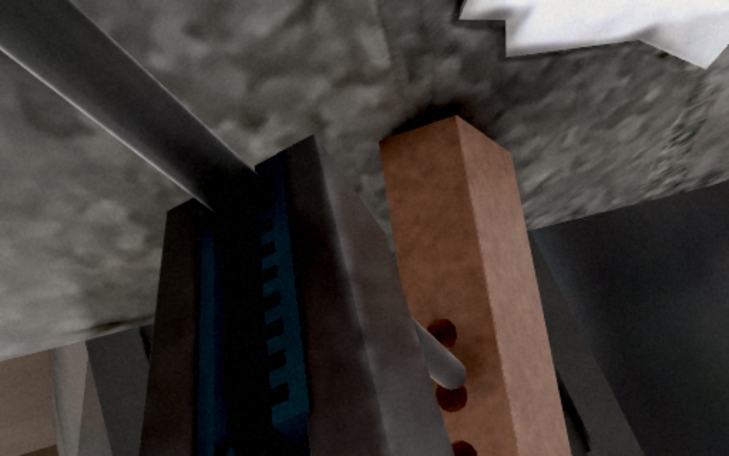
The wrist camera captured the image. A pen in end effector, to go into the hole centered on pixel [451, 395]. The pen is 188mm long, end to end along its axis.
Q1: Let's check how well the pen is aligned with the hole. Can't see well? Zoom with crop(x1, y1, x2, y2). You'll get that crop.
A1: crop(370, 280, 520, 430)
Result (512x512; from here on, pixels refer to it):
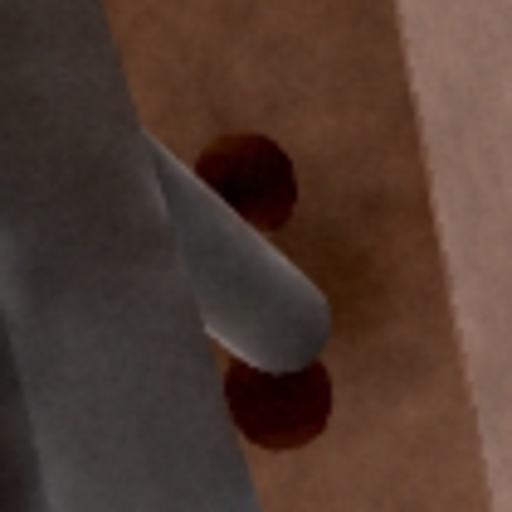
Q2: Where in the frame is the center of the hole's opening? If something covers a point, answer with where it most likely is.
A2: (277, 392)
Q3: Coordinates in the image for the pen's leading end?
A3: (288, 330)
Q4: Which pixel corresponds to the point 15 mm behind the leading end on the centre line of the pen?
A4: (228, 279)
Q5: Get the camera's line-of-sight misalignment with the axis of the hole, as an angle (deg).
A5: 23.3
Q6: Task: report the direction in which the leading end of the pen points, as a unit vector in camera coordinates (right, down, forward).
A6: [0.39, 0.42, 0.82]
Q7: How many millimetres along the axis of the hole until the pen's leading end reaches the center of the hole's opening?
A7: 5 mm
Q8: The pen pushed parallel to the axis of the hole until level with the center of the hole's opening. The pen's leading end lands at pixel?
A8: (314, 326)
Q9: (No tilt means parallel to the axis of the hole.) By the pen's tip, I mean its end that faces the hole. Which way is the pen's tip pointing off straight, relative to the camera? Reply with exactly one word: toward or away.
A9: away
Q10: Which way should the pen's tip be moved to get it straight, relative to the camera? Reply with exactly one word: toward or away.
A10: toward
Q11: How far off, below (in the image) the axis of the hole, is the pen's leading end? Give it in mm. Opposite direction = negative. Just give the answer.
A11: -4
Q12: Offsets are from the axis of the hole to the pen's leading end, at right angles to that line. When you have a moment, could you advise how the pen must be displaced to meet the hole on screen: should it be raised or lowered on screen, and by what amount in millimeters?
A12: Lowered, 4 mm
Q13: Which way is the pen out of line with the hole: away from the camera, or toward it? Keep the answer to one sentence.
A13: It is out of line toward the camera.
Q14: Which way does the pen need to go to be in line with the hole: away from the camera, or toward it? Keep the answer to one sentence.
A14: It needs to go away from the camera.
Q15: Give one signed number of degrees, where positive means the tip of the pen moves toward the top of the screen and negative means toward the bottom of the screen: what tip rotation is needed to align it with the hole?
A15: 15.4
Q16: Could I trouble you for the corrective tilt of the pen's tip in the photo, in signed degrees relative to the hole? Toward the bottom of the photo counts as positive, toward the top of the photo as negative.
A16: -15.4°
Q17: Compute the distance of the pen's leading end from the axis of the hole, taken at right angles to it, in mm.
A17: 6
